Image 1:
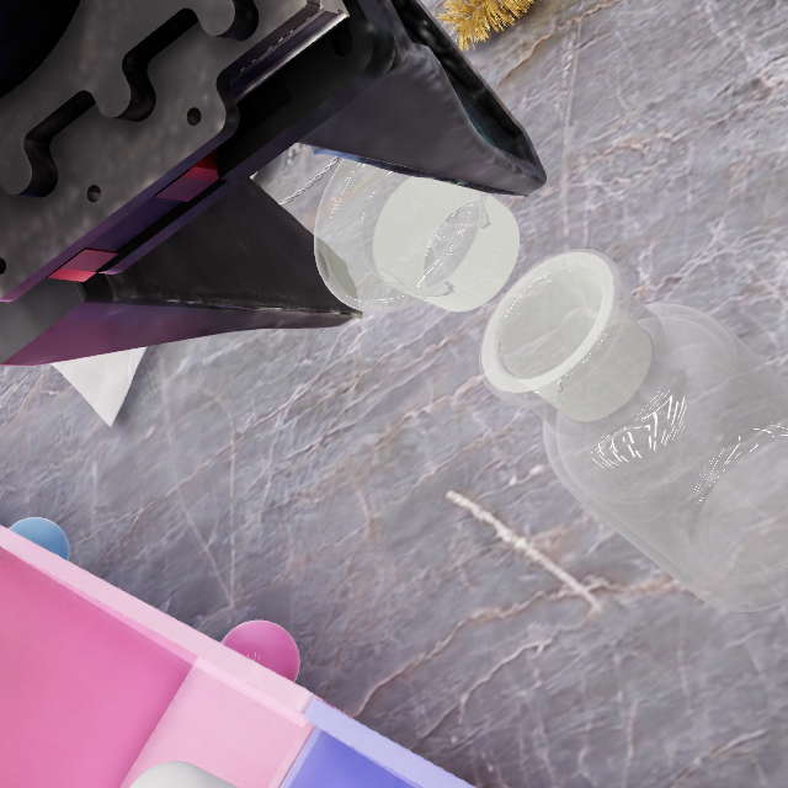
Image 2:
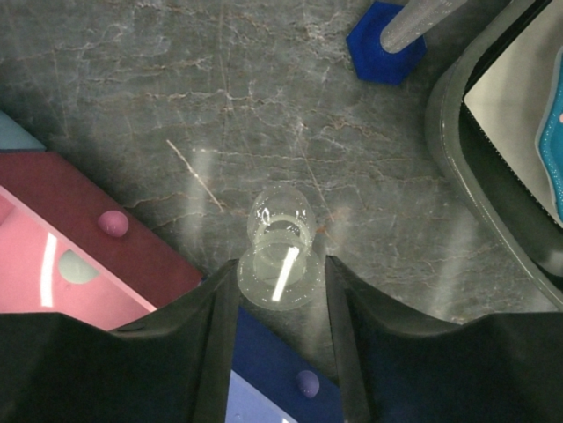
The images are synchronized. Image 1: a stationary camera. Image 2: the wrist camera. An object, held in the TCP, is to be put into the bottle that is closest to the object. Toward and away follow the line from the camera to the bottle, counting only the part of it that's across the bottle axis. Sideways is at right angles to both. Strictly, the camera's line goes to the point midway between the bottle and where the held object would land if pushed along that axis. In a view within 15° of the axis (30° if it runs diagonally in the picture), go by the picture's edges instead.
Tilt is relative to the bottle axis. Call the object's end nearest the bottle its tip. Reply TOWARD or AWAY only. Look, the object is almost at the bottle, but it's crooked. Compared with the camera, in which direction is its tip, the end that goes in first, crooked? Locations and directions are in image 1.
AWAY
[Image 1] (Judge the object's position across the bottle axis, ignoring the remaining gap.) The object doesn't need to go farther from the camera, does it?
No, it doesn't.
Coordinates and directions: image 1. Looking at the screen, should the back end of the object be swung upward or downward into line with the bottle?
upward
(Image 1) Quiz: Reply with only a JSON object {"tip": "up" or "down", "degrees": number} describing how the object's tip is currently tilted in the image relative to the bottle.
{"tip": "up", "degrees": 7}
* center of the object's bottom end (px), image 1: [470, 255]
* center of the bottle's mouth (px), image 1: [546, 321]
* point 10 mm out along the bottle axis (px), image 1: [514, 292]
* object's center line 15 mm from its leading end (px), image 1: [421, 226]
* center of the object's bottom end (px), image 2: [279, 248]
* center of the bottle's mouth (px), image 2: [282, 241]
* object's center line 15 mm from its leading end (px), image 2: [279, 266]
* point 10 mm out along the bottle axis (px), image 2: [283, 247]
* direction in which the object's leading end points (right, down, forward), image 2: [-0.01, -0.45, 0.89]
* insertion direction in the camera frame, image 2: [-0.01, -0.21, 0.98]
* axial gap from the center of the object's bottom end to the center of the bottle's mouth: 20.8 mm
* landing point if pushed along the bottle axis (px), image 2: [279, 236]
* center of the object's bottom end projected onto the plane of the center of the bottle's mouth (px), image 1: [538, 314]
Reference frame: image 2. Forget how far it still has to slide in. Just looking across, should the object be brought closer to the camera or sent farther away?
farther away
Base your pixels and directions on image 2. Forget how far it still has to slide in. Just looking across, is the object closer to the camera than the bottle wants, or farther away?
closer
